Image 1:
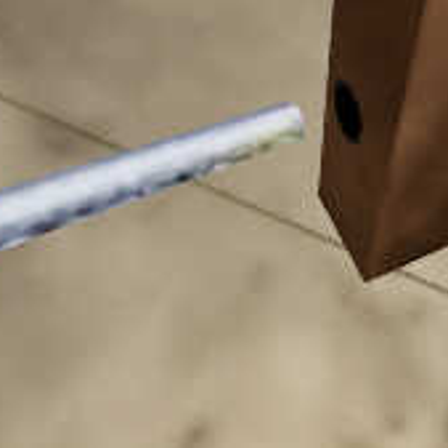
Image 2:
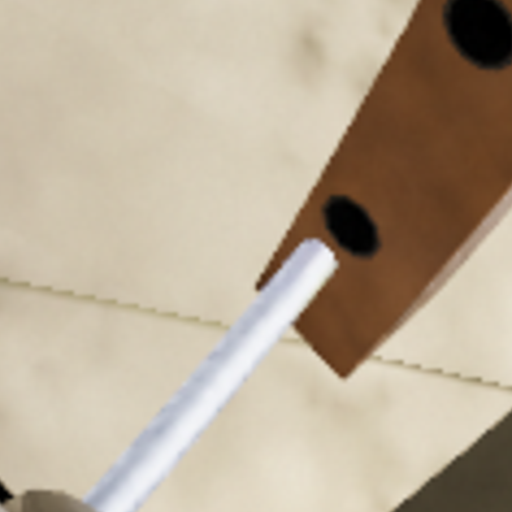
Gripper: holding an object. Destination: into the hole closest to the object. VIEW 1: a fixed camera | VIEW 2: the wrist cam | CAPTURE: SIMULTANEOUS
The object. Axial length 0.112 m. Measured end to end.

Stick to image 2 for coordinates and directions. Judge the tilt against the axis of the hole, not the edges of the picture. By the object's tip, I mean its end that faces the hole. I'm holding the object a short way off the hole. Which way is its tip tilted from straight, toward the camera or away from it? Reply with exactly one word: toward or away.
away

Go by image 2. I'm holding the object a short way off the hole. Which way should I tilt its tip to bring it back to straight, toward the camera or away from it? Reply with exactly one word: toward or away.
toward

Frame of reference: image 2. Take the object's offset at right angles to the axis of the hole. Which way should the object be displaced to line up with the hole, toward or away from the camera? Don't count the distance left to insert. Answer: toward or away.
away

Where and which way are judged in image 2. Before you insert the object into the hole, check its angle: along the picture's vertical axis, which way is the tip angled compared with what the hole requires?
Up
